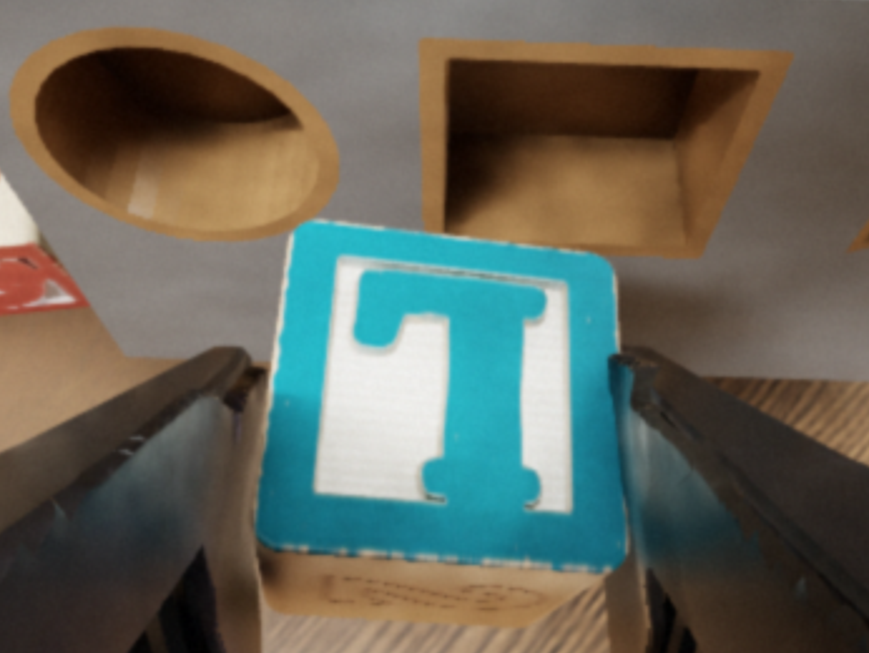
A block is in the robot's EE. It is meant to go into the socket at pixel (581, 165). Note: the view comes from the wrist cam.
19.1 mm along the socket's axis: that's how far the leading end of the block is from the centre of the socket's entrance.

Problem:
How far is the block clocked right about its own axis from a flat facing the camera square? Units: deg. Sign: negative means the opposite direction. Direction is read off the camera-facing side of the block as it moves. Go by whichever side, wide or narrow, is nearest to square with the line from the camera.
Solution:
7
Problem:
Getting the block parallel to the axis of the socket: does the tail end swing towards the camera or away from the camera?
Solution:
Towards
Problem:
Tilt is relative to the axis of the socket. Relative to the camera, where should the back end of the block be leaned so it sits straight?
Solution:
Toward the camera
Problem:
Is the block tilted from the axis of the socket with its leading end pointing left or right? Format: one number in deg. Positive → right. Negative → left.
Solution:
0
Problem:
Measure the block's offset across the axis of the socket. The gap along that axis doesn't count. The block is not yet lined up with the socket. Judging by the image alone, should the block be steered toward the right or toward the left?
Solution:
Toward the right
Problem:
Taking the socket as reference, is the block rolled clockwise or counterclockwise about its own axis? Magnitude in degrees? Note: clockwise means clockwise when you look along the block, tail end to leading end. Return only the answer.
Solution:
8 deg clockwise
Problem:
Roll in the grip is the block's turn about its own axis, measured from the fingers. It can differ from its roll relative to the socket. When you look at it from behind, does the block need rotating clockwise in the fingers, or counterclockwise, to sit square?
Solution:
counterclockwise
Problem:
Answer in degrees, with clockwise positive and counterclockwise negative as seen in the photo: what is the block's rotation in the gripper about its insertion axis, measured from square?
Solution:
+9°
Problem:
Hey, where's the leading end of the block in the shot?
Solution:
[435, 309]
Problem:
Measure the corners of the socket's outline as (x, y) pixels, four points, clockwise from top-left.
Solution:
[444, 58], [762, 70], [685, 247], [443, 238]
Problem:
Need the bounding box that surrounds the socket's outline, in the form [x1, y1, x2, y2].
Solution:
[443, 58, 762, 247]
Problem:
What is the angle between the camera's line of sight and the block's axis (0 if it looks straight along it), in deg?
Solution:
61
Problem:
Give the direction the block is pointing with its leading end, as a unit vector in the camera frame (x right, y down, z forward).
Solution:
[0.03, -0.90, 0.43]
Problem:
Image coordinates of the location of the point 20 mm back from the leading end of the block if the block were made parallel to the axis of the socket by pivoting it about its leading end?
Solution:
[427, 487]
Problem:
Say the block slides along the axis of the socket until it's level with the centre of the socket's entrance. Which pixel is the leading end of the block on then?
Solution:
[442, 168]
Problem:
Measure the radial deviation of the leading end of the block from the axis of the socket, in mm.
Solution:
16.2
